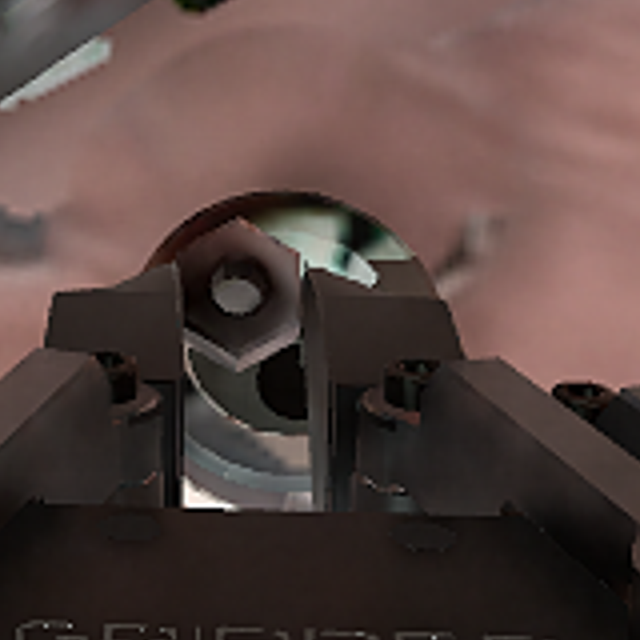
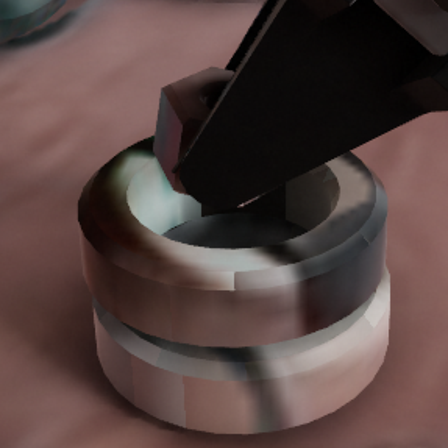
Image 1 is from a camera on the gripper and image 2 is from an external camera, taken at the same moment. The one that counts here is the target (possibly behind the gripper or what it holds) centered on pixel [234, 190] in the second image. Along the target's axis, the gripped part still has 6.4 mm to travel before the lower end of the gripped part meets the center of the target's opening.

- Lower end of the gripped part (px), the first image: (236, 305)
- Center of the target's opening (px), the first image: (288, 331)
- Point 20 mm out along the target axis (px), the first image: (298, 261)
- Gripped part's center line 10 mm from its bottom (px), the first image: (238, 285)
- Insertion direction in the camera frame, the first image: [0.03, 0.52, 0.86]
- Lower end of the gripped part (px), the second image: (219, 171)
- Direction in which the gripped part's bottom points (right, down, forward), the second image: [-0.21, 0.81, 0.54]
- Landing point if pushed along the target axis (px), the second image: (220, 217)
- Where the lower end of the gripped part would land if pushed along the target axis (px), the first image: (234, 326)
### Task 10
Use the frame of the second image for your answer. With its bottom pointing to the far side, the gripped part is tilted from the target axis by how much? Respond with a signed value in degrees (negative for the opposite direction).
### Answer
2
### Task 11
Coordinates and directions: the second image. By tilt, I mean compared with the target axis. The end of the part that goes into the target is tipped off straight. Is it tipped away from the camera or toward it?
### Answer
away
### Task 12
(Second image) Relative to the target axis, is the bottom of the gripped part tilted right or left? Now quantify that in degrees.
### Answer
Left, 10 degrees
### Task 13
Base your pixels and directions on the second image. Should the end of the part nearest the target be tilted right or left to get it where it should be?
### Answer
right
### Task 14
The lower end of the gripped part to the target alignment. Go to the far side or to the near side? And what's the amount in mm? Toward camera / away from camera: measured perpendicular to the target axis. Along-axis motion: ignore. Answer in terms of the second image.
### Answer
Far side, 6 mm
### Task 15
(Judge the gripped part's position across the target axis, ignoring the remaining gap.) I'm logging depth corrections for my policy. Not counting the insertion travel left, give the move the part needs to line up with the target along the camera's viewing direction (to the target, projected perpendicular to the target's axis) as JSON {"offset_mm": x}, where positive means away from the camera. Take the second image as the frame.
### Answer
{"offset_mm": 6}
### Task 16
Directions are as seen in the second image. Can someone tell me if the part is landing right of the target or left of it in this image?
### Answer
It's landing left of it.
